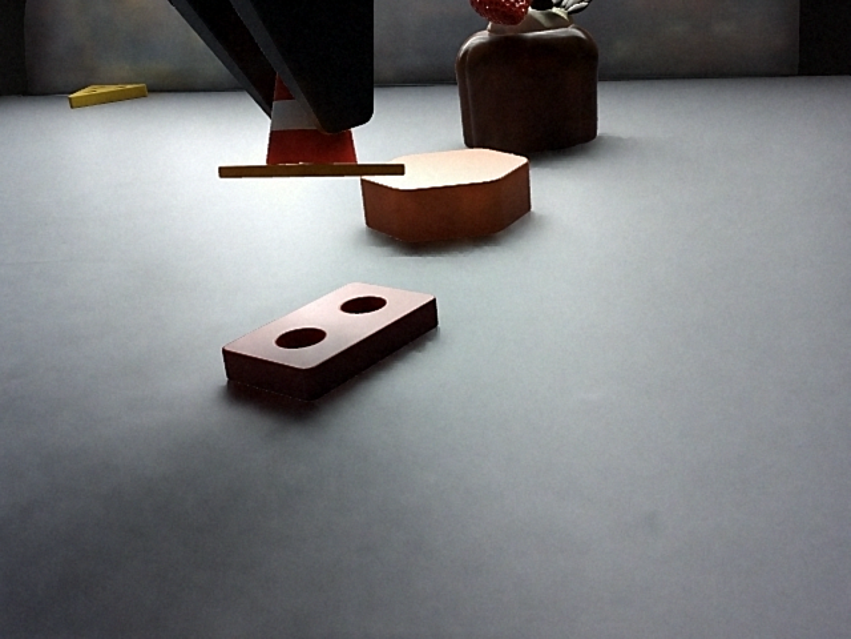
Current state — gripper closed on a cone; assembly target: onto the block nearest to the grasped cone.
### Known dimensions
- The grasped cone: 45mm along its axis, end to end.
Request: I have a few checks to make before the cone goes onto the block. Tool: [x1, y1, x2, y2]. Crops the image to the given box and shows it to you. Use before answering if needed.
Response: [110, 50, 500, 440]
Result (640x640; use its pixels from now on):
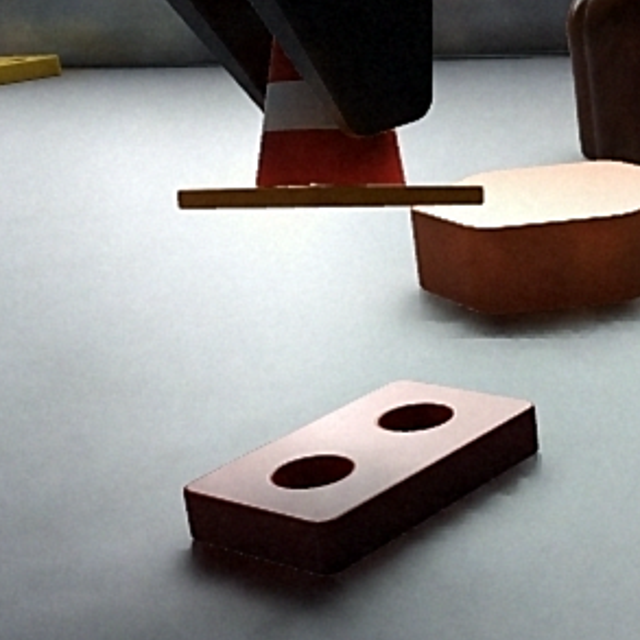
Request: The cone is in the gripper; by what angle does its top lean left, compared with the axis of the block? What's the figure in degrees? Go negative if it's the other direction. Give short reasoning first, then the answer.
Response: Bottom at (331, 207)
10 mm back along its center line: (329, 127)
If it were straight, that would be at (320, 128)
The difference has a component of 8.7 px right
At about 8.06 px/mm, that's 8.7 / 8.06 = 1.1 mm
Its top leans asin(1.1 / 10) = 6° that way, so its bottom points left
So: -6
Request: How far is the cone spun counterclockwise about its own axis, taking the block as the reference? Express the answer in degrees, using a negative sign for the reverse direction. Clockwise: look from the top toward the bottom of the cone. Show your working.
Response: Across its bottom, its midline runs from (240, 209) to (413, 206)
Matched to the block, that would run from (250, 209) to (404, 206)
So it's rolled about 7° clockwise
So: -7
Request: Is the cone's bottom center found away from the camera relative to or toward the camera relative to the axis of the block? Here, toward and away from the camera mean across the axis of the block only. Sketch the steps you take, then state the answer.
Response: Bottom at (331, 207), block at (365, 443)
Gap along the axis ≈ 29.5 mm
Pushed straight on, it lands at (362, 424)
Its miss has a component of 19.0 px away from the camera
Scale that way ≈ 2.71 px/mm
Offset = 19.0 / 2.71 = 7.0 mm
So: away
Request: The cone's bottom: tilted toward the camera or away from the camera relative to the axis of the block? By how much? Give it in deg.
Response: toward, 12 degrees
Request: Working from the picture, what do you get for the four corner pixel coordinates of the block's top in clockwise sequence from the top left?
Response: (173, 489), (396, 377), (540, 400), (325, 526)
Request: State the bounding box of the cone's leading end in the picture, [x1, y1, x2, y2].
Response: [173, 205, 488, 209]
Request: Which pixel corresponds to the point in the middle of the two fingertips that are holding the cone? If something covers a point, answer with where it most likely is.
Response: (348, 134)
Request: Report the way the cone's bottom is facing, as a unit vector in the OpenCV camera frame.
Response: [0.01, 0.99, 0.15]
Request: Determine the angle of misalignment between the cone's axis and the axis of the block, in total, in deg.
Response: 14 degrees
